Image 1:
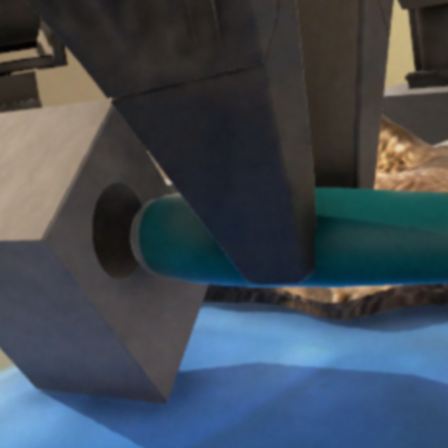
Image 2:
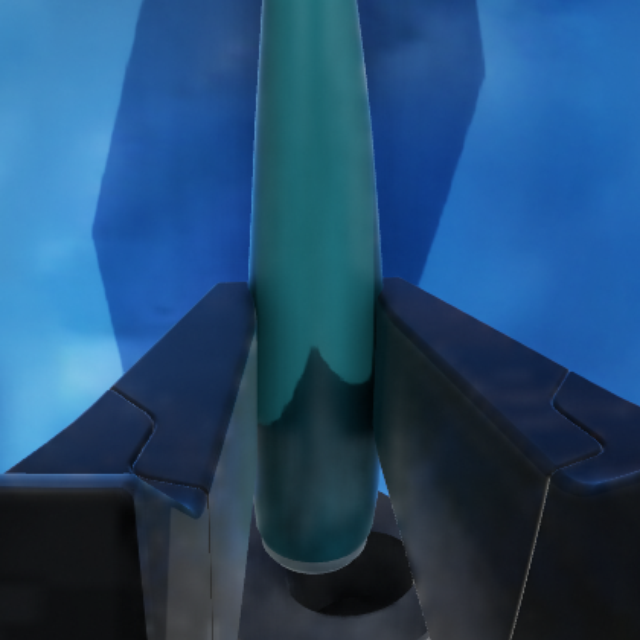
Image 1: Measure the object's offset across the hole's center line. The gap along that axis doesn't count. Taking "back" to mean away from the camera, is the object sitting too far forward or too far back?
too far back

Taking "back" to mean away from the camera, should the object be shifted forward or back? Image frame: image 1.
forward

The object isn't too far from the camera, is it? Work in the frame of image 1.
Yes, it is.

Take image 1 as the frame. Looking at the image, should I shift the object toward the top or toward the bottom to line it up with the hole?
Shift it toward the top of the image.

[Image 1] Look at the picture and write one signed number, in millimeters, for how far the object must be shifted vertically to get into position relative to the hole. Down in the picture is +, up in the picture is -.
-1 mm

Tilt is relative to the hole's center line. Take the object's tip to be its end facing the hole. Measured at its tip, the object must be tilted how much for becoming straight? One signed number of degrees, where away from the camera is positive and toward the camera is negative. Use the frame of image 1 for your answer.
-7°
